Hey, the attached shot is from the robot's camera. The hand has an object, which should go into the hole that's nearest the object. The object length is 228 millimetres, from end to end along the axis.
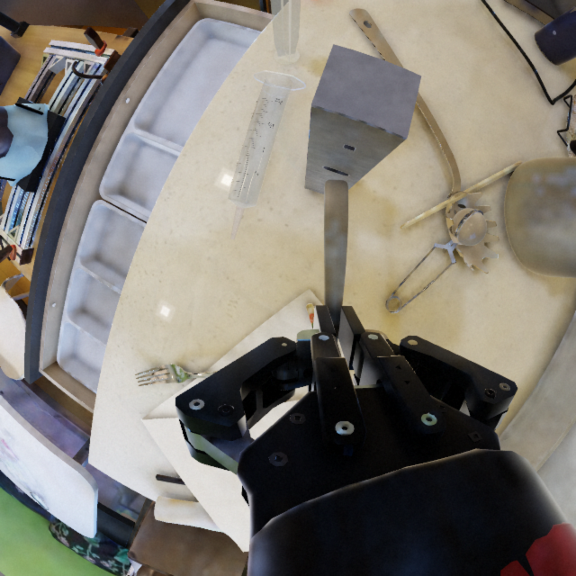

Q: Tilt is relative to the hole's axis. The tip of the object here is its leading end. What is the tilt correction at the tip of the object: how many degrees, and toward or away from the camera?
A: 5° toward the camera

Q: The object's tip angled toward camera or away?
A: away

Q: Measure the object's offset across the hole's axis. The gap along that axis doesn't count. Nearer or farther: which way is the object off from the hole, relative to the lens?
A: Nearer

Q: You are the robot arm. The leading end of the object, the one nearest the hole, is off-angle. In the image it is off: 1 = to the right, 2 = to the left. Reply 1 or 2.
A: 2

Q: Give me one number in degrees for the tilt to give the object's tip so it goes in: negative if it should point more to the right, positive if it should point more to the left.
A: -16°

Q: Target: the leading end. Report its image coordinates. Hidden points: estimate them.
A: [336, 180]

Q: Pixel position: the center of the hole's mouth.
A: [336, 171]

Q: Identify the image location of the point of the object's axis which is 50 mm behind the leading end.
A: [334, 261]

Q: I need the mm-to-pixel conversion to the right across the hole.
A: 1.6

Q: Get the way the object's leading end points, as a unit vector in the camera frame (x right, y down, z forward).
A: [0.03, -1.00, -0.09]

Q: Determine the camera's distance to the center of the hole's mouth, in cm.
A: 18.5 cm

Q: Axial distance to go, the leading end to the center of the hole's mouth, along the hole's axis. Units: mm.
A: 7.4 mm

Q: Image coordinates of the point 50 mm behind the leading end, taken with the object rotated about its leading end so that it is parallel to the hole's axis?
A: [311, 256]

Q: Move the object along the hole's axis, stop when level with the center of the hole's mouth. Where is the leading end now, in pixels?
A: [339, 169]
